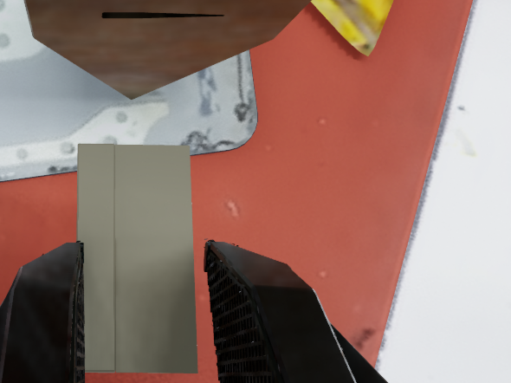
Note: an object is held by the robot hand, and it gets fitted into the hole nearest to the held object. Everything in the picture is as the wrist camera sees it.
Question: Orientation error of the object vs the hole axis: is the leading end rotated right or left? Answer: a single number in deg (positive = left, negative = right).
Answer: 1

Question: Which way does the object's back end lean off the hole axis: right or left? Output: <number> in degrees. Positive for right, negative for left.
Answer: 1

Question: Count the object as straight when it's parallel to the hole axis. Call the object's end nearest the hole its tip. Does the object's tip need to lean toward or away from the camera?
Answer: It needs to lean toward the camera.

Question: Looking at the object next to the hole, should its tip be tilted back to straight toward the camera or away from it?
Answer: Its tip should be tilted back toward the camera.

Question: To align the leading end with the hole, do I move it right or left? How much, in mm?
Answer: 5.1 mm right

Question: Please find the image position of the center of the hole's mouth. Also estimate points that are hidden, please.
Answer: x=163, y=15

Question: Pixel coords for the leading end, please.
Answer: x=133, y=144

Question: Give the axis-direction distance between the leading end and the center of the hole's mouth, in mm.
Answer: 22.2

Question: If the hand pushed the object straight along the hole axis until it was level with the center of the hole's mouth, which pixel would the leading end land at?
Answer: x=133, y=16
